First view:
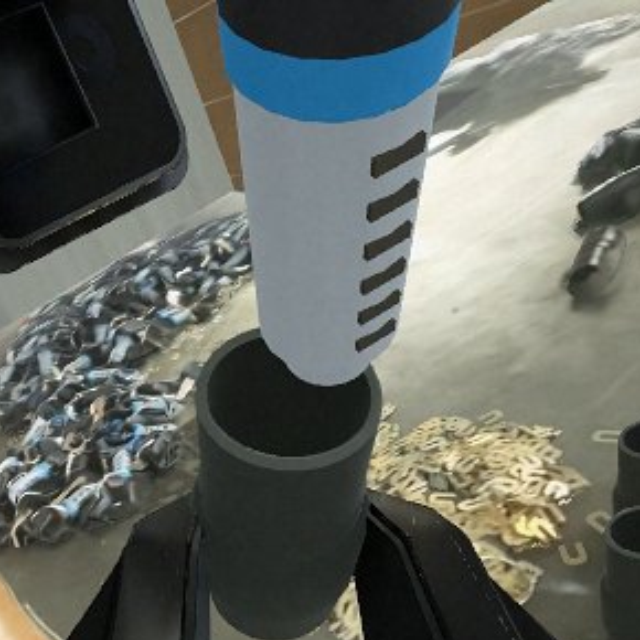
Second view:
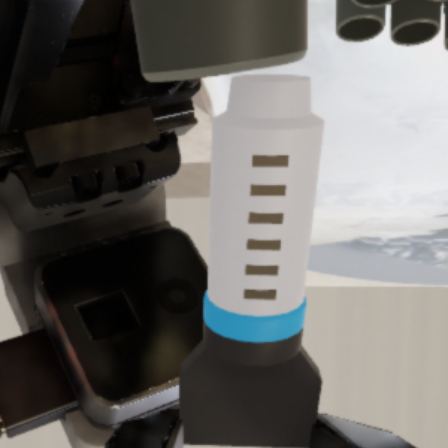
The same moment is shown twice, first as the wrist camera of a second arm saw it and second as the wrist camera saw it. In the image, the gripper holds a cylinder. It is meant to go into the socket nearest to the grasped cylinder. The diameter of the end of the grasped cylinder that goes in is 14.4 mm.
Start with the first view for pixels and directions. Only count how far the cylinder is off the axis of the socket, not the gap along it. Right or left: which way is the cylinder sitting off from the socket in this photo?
right

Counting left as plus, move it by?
3.7 mm

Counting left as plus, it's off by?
-3.7 mm

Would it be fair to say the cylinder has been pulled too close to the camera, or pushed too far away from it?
pushed

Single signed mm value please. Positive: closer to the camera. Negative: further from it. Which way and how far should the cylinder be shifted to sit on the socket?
4.6

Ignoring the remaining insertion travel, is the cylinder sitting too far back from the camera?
Yes.

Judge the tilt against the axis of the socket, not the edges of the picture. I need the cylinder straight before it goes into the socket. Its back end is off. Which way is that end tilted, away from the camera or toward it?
Toward the camera.

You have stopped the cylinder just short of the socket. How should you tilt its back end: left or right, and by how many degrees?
Right, 5°
